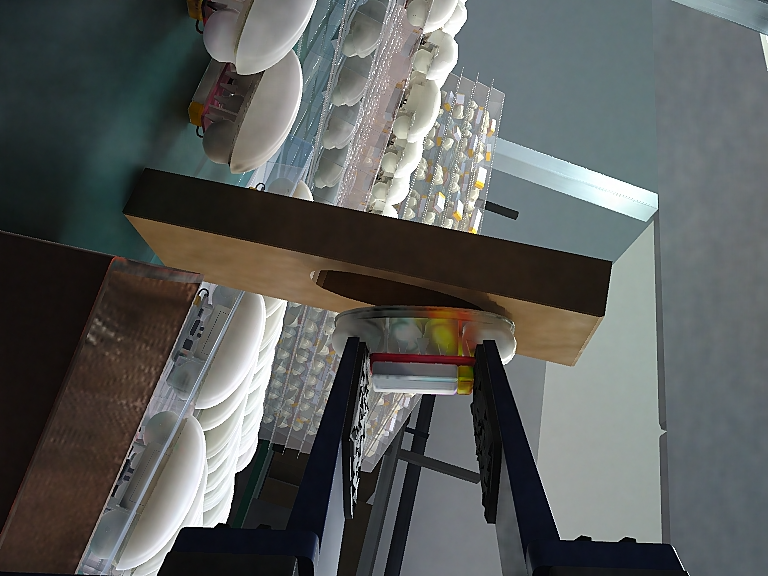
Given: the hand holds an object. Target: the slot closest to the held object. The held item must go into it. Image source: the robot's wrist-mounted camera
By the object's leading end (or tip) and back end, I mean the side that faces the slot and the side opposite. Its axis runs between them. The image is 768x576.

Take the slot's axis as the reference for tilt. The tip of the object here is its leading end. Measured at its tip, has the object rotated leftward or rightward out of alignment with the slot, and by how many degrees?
Leftward, 10.4°
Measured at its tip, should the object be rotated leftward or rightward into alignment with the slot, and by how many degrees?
Rightward, 10.4°
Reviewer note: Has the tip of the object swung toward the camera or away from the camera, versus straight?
The tip has swung 14.3° away from the camera.
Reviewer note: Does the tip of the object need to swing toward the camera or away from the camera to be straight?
The tip needs to swing 14.3° toward the camera.
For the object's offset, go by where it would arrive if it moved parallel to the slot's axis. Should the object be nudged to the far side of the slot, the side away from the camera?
Yes
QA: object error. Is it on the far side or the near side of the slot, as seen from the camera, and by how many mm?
Near side, 4.0 mm
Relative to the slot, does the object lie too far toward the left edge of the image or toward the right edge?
It lies too far toward the right edge.
